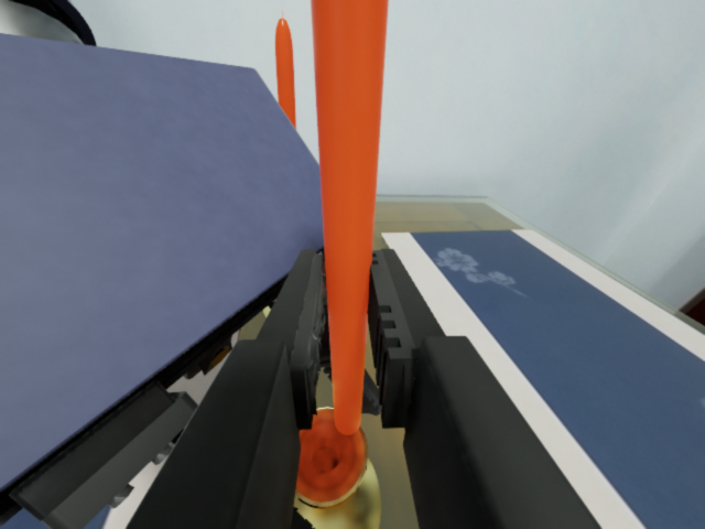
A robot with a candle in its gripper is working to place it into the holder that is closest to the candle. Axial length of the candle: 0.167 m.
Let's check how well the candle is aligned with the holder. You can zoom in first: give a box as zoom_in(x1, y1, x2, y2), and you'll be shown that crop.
zoom_in(230, 309, 450, 529)
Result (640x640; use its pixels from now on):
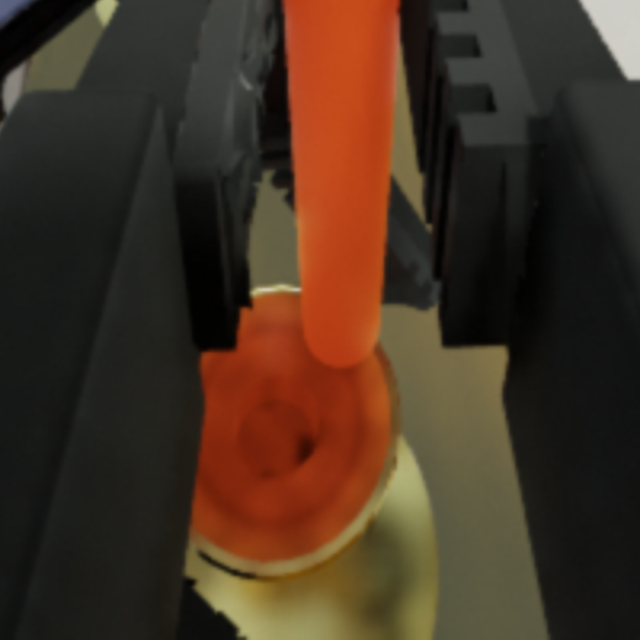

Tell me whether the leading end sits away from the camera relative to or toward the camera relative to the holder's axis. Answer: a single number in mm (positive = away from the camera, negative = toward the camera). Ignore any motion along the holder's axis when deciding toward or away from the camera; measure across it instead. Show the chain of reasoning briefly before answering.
Leading end at (341, 327), holder at (278, 410)
Gap along the axis ≈ 0.5 mm
Pushed straight in, it lands at (341, 329)
Its miss has a component of 89.2 px away from the camera
Scale that way ≈ 7.63 px/mm
Offset = 89.2 / 7.63 = 11.7 mm
=> 11.7

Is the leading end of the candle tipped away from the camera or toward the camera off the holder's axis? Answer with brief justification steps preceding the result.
If it were straight, the candle would be seen about 24° from end-on
It's seen about 22° from end-on
Its back end leans 24 - 22 = 2° toward the camera, so its leading end points away from the camera
=> Away

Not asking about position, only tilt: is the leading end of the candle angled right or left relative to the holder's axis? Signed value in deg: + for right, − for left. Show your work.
Leading end at (341, 327)
50 mm back along its center line: (342, 134)
If it were straight, that would be at (375, 126)
The difference has a component of 32.8 px left
At about 8.79 px/mm, that's 32.8 / 8.79 = 3.7 mm
Its back end leans asin(3.7 / 50) = 4° that way, so its leading end points right
=> 4
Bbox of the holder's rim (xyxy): [166, 296, 386, 555]
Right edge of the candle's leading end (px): (379, 331)
